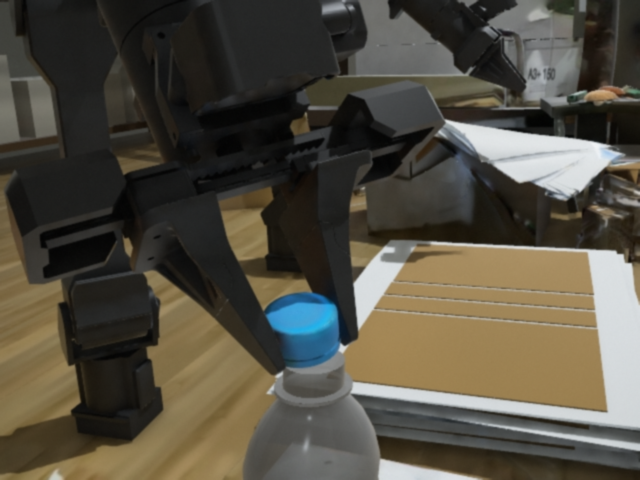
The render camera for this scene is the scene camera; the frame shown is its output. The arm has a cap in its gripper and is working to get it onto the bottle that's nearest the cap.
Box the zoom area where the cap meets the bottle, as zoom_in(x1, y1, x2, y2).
zoom_in(220, 260, 370, 410)
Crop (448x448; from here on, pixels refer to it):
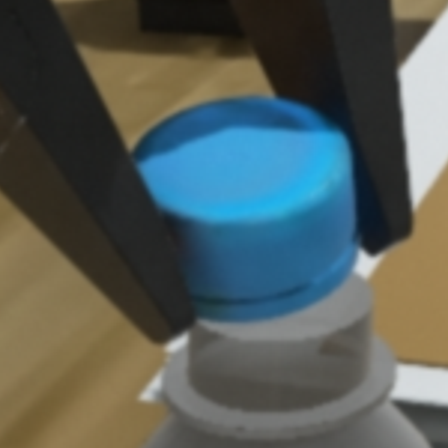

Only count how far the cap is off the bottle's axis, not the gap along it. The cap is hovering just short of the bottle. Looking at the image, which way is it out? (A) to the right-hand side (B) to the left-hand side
B

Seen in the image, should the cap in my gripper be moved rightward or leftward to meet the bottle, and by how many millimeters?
Rightward, 4.5 mm

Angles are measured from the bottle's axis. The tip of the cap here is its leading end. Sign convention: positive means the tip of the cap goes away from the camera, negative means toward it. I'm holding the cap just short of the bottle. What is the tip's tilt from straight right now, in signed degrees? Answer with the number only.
12

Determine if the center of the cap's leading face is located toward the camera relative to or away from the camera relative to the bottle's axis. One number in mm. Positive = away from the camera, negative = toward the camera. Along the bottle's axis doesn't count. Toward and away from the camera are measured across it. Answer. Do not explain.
+1.7

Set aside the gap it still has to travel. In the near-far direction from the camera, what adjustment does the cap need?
Move it nearer the camera.

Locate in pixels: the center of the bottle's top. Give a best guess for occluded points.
[281, 297]

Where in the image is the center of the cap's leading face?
[246, 249]

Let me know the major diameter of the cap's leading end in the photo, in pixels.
228 px

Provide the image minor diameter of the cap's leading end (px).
137 px

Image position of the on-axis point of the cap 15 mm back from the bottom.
[236, 161]

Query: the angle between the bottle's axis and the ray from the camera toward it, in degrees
64°

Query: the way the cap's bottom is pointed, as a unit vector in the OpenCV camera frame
[0.07, 0.88, 0.48]

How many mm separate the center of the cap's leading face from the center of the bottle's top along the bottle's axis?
6.8 mm

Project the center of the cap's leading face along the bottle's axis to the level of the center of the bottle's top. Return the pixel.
[248, 294]
